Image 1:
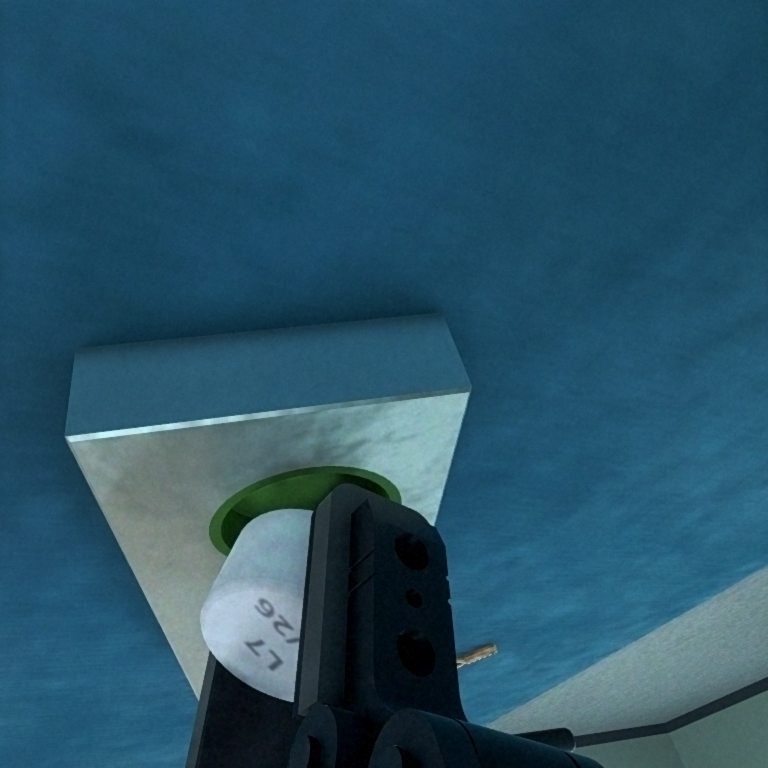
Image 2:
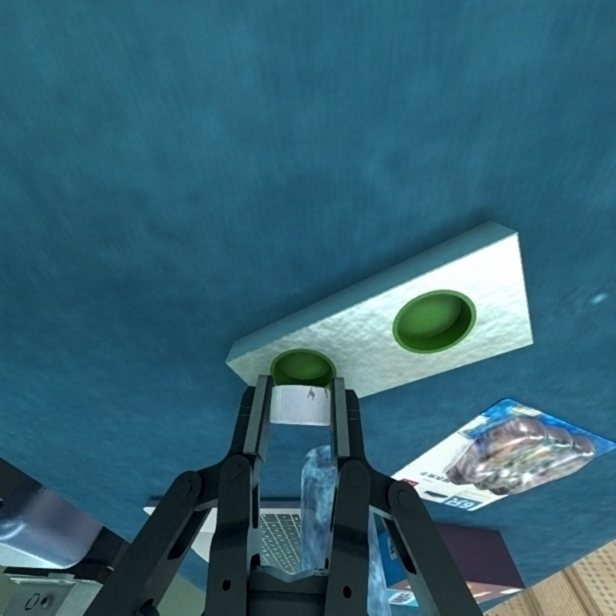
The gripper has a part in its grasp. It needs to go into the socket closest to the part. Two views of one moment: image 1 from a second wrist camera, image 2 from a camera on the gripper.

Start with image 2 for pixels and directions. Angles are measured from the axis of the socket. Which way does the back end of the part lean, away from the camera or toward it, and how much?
Away from the camera, 31.1 degrees.

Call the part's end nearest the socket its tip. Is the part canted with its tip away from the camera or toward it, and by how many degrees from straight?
Tip toward the camera, 31.1°

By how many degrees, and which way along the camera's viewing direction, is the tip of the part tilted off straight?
31.1° toward the camera
